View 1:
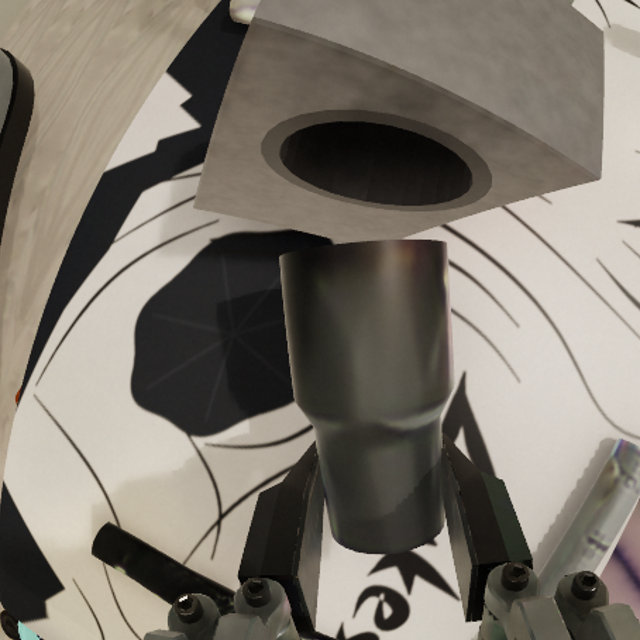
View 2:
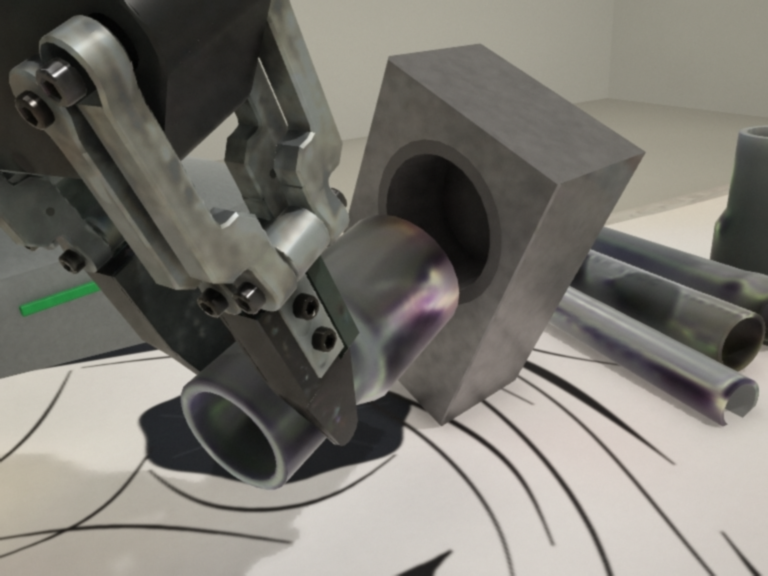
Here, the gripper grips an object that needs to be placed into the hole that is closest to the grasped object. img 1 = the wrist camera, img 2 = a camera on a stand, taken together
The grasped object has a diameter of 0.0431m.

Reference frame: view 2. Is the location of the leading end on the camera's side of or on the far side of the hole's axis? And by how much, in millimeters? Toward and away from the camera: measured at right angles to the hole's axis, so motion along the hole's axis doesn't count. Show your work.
View 2: leading end at [399, 275], hole at [434, 224]
View 1: leading end at [363, 249], hole at [375, 170]
Let g be the gap along the axis, d the offset away from view 2's camera, and s the offset downward in view 2
s ≈ 11.2 mm
In view 2 it looks 16.1 mm out along the axis: 0.73 g + 0.68 d - 0.02 s = 16.1
In view 1 it looks 0.9 mm across the axis (right is positive): -0.86 d + 0.52 s = 0.9
Solving: g = 17.0 mm, d = 5.7 mm
Answer: 5.7 mm to the far side

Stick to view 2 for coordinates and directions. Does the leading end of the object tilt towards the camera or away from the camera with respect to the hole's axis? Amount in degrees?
8° away

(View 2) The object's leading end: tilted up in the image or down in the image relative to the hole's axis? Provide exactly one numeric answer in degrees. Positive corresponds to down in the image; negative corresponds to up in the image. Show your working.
Leading end at [399, 275]
50 mm back along its center line: [303, 367]
If it were straight, that would be at [268, 328]
The difference has a component of 47.7 px down in the image
At about 3.64 px/mm, that's 47.7 / 3.64 = 13.1 mm
Its back end leans asin(13.1 / 50) = 15° that way, so its leading end points up in the image
Answer: -15

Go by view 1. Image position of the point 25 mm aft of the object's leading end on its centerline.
[370, 344]

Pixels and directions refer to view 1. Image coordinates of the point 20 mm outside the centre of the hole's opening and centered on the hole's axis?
[359, 247]

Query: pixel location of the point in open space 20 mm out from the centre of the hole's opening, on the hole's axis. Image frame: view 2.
[390, 240]

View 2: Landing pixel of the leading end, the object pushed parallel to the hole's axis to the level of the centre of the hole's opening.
[435, 260]

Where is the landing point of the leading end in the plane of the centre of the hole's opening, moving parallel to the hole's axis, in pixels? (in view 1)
[374, 189]

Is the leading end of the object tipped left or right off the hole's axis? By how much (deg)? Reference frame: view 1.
14° left

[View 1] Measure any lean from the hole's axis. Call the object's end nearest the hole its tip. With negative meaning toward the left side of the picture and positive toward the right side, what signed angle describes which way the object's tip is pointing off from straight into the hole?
-14°
